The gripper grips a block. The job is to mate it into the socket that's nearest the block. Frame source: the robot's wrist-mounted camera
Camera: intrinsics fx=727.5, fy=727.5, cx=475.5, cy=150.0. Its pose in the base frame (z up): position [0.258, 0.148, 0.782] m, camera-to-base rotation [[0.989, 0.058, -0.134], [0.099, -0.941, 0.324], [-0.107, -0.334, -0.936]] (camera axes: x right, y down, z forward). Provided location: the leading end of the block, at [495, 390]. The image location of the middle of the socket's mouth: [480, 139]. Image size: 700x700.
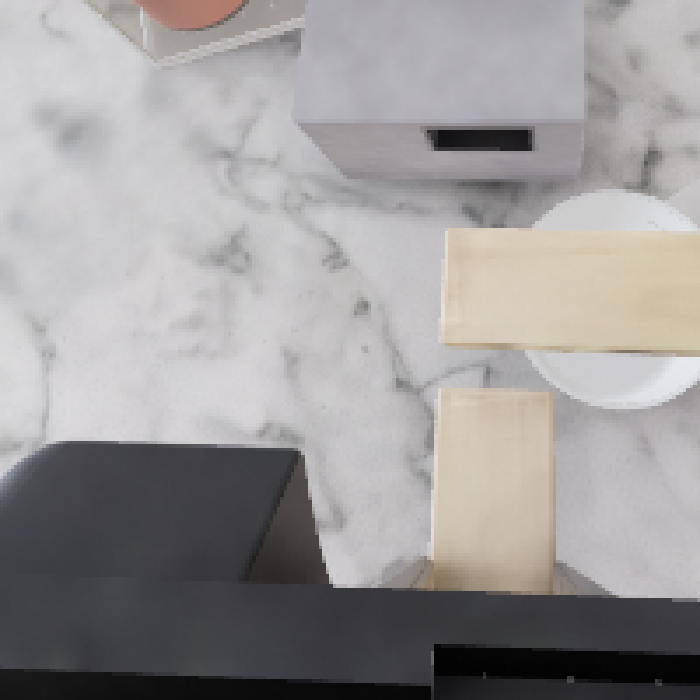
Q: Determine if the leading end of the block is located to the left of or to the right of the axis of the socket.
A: right

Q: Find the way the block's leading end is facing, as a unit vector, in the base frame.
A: [-0.07, 1.00, -0.02]

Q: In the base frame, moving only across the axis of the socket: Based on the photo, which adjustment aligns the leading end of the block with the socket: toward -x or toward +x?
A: -x

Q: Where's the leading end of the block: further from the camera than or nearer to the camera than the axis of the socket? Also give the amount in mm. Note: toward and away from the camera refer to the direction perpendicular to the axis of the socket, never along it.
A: Hard to tell from this view: probably between 22 mm nearer and 10 mm nearer. A closer look or another angle would help.

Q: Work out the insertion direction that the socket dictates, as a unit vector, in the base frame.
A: [-0.06, 1.00, 0.00]

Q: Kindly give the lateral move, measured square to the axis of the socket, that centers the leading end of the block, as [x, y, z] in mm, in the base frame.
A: [-7.0, -0.4, -13.1]

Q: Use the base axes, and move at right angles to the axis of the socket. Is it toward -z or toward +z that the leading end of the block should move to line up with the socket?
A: -z
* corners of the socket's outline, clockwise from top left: [425, 128], [530, 128], [532, 150], [435, 149]
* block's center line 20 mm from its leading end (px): [493, 492]
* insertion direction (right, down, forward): [0.04, -0.94, 0.33]
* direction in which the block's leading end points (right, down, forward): [0.03, -0.93, 0.35]

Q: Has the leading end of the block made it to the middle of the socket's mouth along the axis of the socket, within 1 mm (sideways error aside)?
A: no
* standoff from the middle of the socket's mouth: 63 mm
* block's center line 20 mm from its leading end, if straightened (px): [492, 491]
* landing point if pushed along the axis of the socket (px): [503, 121]
